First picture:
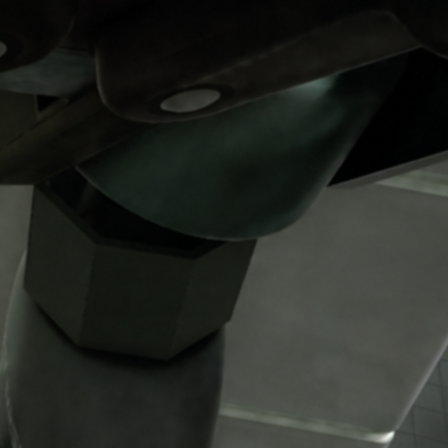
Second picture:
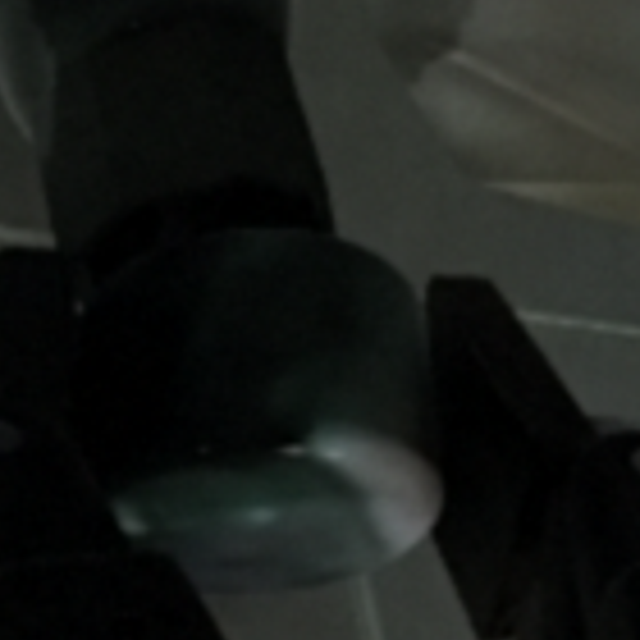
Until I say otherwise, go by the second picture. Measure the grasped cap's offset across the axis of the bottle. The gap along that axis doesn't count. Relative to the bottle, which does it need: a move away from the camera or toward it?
away
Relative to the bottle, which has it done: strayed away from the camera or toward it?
toward
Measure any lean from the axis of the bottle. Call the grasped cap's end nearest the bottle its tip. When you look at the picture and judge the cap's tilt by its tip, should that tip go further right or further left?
The tip should go further left.
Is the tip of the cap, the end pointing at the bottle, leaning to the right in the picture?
Yes
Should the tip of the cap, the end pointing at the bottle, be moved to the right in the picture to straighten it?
No
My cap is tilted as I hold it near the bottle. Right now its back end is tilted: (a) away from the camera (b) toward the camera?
b
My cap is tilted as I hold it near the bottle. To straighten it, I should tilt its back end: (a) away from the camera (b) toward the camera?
a
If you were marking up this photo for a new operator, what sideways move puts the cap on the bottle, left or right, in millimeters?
Left, 3 mm
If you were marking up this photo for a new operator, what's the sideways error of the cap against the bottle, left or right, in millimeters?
Right, 3 mm
